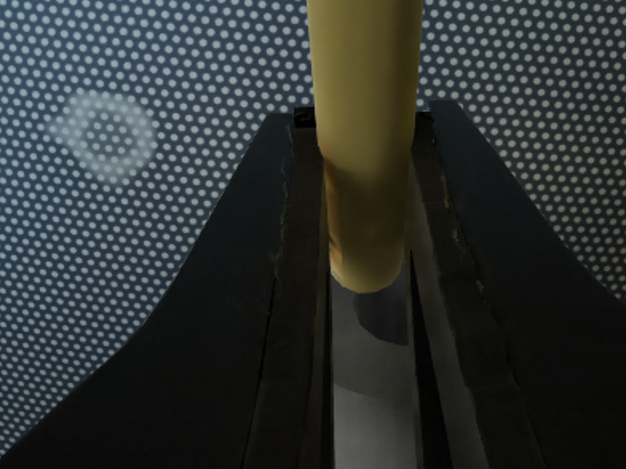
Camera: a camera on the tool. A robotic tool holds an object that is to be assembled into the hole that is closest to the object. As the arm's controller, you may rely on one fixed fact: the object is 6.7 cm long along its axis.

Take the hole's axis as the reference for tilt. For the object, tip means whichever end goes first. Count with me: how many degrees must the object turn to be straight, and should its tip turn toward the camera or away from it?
24.0 degrees, toward the camera.

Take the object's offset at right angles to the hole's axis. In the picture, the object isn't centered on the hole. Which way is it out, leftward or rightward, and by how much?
Leftward, 4.8 mm

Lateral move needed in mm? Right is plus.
4.8 mm

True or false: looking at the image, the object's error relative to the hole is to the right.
False
